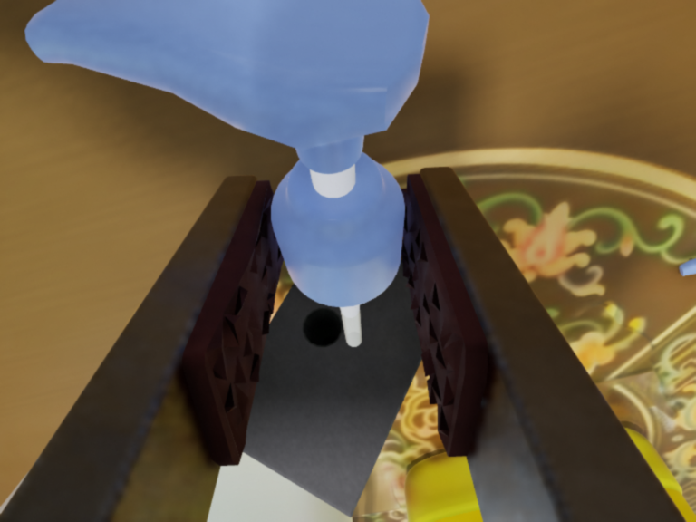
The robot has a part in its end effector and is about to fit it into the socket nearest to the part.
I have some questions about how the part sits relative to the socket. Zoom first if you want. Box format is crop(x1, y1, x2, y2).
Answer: crop(230, 250, 420, 440)
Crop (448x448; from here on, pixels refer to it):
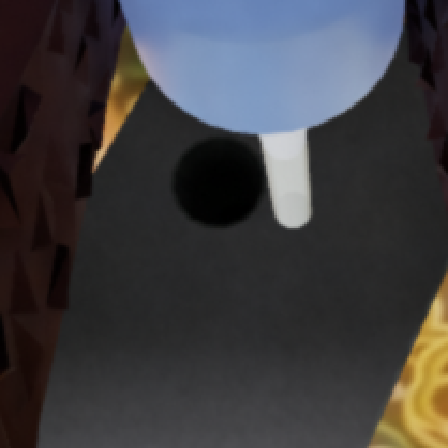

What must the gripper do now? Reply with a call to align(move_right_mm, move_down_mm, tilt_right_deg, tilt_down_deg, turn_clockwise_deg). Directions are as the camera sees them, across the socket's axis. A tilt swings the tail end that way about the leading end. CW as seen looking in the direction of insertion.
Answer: align(-9.9, -4.8, 0, 2, 0)

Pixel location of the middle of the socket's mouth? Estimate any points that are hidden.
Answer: (218, 181)

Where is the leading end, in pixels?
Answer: (292, 210)

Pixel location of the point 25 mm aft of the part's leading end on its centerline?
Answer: (285, 146)

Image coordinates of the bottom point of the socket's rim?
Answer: (217, 225)

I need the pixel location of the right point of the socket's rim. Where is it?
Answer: (263, 180)

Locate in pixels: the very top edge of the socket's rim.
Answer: (219, 138)

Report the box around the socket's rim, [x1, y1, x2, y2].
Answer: [174, 139, 262, 224]

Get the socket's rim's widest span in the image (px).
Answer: 90

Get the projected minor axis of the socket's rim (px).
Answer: 84

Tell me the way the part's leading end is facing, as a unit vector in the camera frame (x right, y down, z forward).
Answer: [0.05, 0.43, 0.90]

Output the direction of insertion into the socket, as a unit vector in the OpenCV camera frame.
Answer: [0.04, 0.40, 0.91]

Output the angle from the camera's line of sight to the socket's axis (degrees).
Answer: 16

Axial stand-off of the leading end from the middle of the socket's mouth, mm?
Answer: 3.7 mm

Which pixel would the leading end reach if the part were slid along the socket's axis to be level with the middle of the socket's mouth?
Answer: (293, 216)
